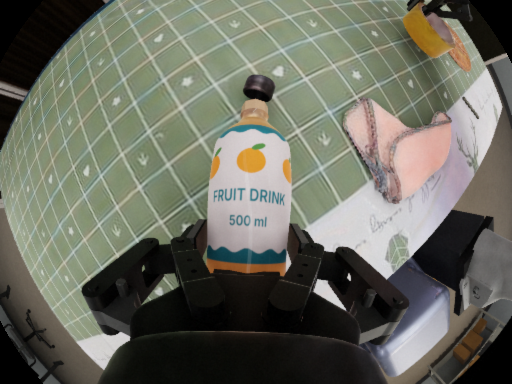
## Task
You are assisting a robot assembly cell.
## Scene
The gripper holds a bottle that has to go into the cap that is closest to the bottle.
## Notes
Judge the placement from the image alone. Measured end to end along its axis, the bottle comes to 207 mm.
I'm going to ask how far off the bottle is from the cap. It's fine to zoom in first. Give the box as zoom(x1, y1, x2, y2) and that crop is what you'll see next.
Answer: zoom(190, 60, 320, 190)
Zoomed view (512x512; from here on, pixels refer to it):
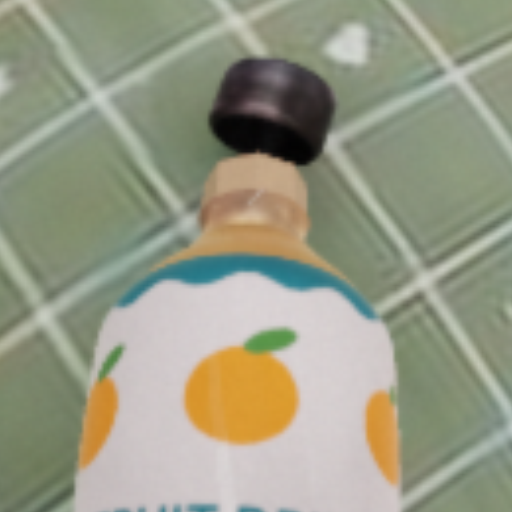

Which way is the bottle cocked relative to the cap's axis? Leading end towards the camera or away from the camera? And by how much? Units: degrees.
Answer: Away, 20 degrees
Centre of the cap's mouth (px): x=263, y=141
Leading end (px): x=255, y=185
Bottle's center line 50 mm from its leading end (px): x=244, y=368
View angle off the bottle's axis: 51 degrees
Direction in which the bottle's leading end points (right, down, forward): [0.05, -0.97, 0.26]
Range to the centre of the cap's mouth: 20.1 cm
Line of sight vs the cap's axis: 67 degrees
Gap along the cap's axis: 13.2 mm
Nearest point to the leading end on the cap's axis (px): x=248, y=187
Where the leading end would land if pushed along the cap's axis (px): x=271, y=139
